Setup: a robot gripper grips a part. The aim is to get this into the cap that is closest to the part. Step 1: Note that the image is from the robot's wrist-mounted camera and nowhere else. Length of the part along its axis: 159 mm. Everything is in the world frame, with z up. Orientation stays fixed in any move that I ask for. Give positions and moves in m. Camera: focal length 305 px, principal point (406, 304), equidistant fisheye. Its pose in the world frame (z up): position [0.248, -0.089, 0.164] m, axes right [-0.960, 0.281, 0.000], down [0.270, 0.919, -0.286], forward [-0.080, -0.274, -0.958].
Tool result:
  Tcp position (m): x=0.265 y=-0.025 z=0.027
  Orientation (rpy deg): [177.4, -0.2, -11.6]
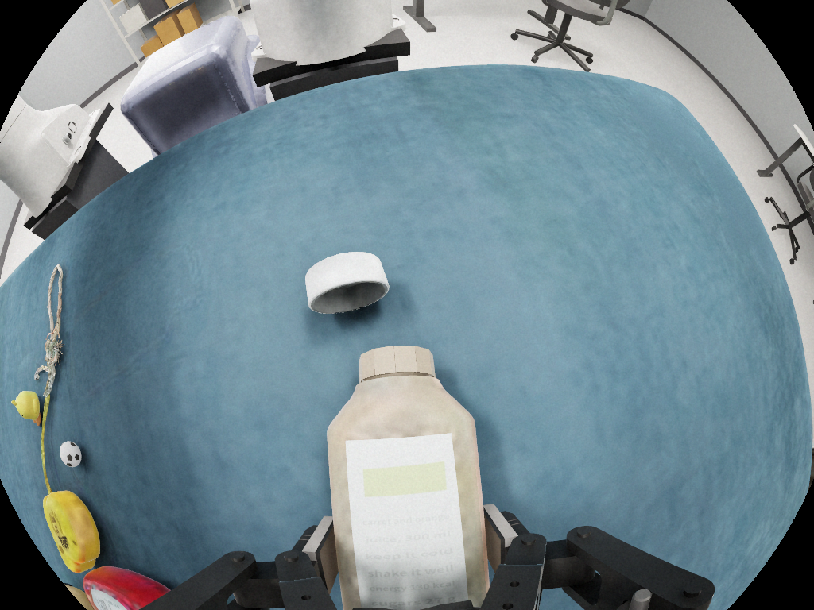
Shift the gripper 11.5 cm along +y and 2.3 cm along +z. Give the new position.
x=0.265 y=0.090 z=0.050

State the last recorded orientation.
[177.4, -0.2, -11.6]
